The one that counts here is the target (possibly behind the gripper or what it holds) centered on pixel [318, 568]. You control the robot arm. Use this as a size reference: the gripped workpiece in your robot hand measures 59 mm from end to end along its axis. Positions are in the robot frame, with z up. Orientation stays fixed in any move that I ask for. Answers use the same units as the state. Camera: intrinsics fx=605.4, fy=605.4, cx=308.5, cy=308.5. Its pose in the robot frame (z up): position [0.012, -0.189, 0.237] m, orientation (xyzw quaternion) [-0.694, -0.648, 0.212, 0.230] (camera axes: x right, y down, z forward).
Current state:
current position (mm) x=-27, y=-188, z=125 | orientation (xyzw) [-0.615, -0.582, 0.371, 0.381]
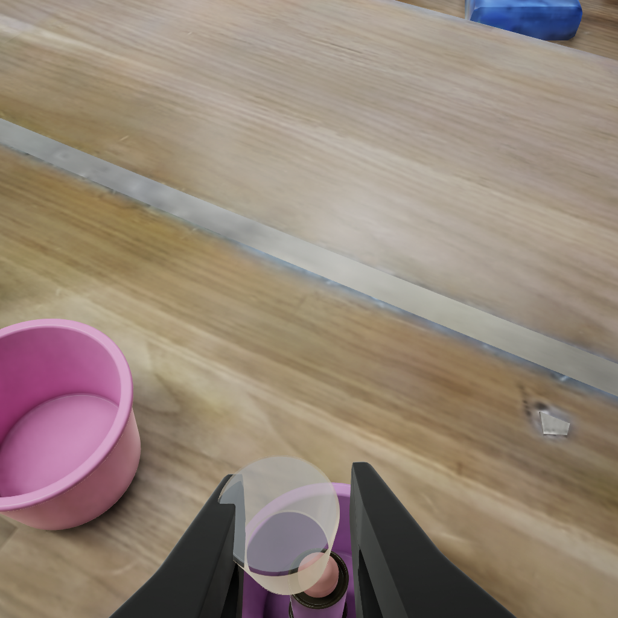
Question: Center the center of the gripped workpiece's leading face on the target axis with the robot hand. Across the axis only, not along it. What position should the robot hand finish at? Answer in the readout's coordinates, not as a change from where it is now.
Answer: x=-24, y=-181, z=125

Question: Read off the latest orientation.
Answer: [-0.615, -0.582, 0.371, 0.381]

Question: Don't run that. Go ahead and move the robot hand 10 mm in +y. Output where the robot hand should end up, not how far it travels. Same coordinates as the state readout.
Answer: x=-27, y=-178, z=125
